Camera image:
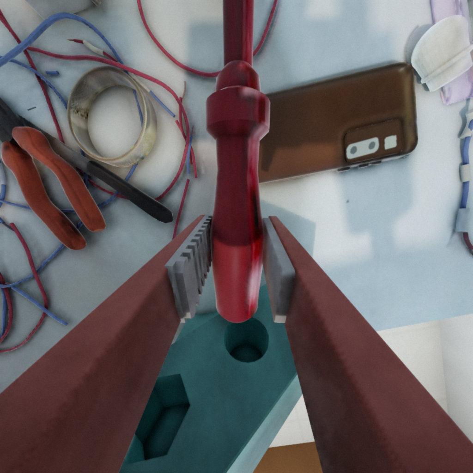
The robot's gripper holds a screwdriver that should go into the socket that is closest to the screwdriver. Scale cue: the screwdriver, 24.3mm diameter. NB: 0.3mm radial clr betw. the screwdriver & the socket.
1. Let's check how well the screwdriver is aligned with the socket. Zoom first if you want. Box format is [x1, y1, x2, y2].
[140, 150, 410, 420]
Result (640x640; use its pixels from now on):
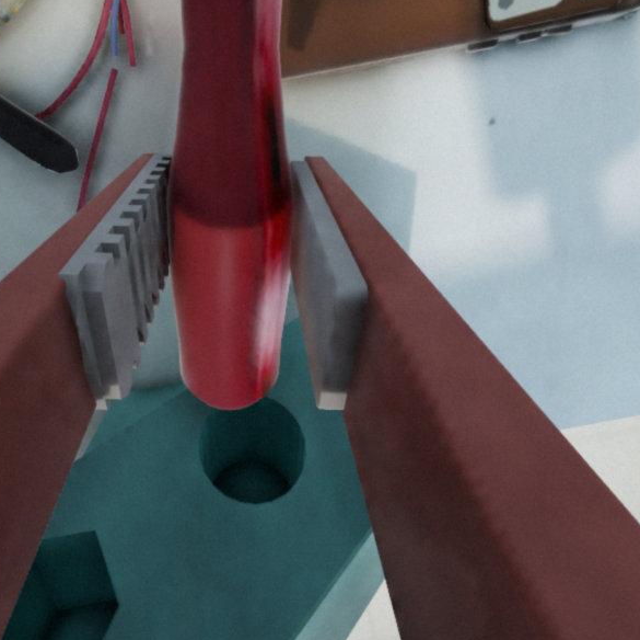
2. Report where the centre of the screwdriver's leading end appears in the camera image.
(229, 379)
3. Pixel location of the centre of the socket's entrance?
(251, 441)
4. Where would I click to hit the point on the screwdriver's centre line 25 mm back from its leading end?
(230, 287)
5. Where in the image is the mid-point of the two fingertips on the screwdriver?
(231, 199)
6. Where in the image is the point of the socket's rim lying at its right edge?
(305, 441)
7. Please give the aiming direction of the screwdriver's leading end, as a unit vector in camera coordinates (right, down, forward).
[0.00, 0.94, 0.33]
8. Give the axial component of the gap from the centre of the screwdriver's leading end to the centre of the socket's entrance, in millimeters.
14 mm
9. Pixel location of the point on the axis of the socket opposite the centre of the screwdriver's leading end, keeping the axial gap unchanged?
(251, 399)
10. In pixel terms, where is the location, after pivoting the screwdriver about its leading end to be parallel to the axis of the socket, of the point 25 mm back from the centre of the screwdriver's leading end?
(226, 291)
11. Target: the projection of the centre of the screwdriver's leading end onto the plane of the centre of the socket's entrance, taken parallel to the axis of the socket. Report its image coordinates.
(230, 419)
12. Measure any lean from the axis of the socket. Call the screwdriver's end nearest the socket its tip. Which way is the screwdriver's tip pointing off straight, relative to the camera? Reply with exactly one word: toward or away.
toward
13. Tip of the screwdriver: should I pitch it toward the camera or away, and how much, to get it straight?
Away, 4°
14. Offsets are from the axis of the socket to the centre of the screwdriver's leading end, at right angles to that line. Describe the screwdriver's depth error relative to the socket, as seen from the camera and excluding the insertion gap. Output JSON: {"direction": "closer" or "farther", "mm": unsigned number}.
{"direction": "farther", "mm": 5}
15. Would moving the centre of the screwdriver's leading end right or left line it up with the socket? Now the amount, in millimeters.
Right, 5 mm
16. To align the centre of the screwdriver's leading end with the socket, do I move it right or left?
Right
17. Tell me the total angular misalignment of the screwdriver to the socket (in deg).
4°
